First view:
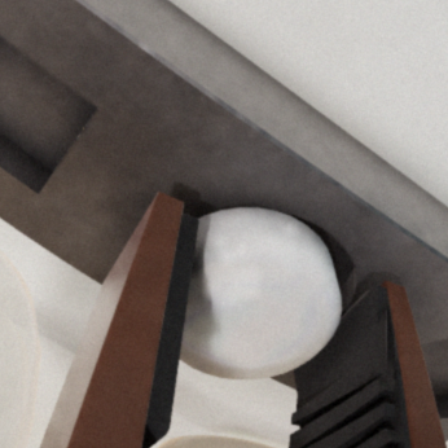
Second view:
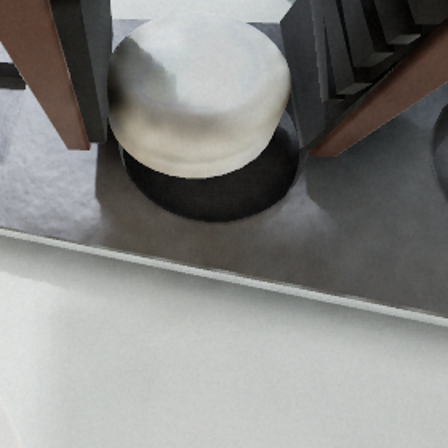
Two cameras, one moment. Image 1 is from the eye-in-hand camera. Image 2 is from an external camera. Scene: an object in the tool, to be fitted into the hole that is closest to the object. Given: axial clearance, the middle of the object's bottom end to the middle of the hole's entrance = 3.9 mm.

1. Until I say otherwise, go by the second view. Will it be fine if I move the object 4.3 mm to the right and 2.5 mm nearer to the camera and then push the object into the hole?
Not yet. Tilt the object's rear end 4° to the left and 13° nearer to the camera, pivoting on its leading end. Then make that move, and push it straight in.
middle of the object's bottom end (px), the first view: (244, 278)
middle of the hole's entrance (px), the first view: (258, 279)
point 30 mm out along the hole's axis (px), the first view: (234, 417)
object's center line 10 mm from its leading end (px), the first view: (247, 316)
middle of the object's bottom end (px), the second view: (188, 110)
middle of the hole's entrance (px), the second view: (208, 131)
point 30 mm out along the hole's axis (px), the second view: (222, 39)
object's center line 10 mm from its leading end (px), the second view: (194, 73)
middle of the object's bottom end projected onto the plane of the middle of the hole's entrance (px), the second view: (188, 118)
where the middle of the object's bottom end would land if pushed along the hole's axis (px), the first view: (247, 262)
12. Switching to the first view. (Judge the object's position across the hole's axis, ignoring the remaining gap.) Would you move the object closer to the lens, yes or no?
No
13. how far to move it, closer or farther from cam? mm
farther, 4.2 mm
